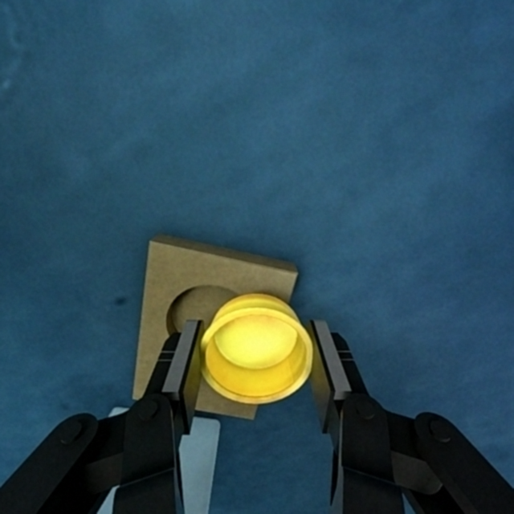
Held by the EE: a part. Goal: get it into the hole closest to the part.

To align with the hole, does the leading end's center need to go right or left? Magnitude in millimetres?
22.3 mm left

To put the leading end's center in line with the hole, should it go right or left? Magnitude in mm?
22.3 mm left

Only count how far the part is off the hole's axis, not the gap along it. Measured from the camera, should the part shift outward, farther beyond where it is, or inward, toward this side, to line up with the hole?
Outward

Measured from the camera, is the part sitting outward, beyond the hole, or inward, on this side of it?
Inward

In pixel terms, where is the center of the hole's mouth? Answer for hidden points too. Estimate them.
[211, 325]

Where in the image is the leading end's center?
[255, 332]

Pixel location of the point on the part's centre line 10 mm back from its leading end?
[256, 346]

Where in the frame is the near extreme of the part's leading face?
[262, 293]

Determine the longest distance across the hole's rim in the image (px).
90

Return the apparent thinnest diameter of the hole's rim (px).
77

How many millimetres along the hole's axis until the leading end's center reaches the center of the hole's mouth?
12.8 mm

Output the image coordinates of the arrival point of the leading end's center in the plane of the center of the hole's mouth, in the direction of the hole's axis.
[255, 317]

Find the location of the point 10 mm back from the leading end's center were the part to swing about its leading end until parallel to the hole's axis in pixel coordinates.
[255, 346]
